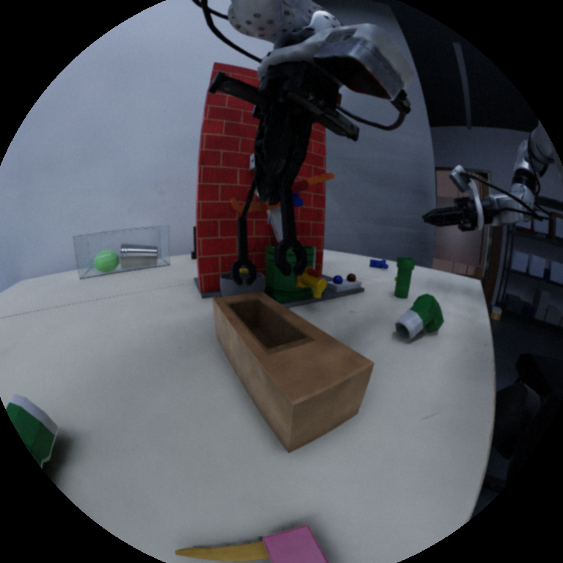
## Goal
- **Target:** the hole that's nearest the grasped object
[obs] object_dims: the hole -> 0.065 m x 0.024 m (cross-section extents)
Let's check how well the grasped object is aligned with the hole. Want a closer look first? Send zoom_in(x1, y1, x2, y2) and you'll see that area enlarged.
zoom_in(140, 110, 420, 390)
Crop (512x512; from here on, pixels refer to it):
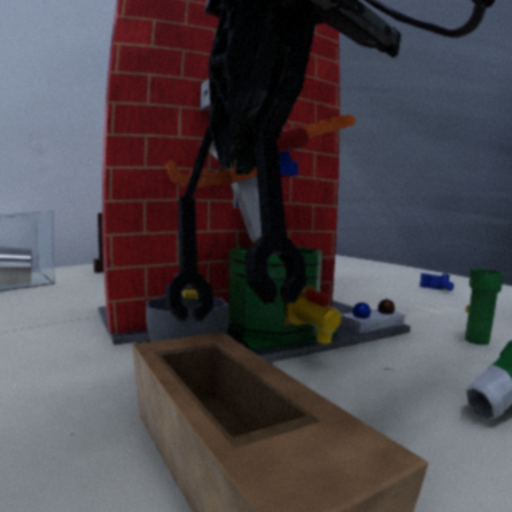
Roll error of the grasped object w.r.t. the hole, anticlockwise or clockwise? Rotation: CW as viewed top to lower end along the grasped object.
anticlockwise
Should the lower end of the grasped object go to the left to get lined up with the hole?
yes
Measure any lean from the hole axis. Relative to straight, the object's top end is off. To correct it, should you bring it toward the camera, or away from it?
toward
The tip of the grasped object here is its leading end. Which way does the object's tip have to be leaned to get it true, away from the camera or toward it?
Away
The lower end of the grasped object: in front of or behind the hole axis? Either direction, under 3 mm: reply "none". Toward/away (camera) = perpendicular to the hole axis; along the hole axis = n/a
behind
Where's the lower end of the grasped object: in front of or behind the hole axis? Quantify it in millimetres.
behind, 15.5 mm
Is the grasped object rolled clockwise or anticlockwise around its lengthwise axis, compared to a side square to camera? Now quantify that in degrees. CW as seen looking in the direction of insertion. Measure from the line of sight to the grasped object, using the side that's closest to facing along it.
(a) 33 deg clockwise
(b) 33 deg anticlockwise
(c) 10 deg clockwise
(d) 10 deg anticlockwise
b
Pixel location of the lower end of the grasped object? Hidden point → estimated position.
x=227, y=314
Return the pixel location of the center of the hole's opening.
x=221, y=381
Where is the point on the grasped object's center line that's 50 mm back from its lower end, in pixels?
x=220, y=186
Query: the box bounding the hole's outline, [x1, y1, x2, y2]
[160, 347, 306, 437]
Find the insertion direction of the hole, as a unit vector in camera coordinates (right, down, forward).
[-0.02, 0.97, 0.26]
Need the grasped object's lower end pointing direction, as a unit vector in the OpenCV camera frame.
[0.07, 0.99, -0.09]
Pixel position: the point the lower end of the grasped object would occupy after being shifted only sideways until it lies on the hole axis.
x=221, y=326
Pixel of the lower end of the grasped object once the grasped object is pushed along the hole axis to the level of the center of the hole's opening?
x=227, y=364
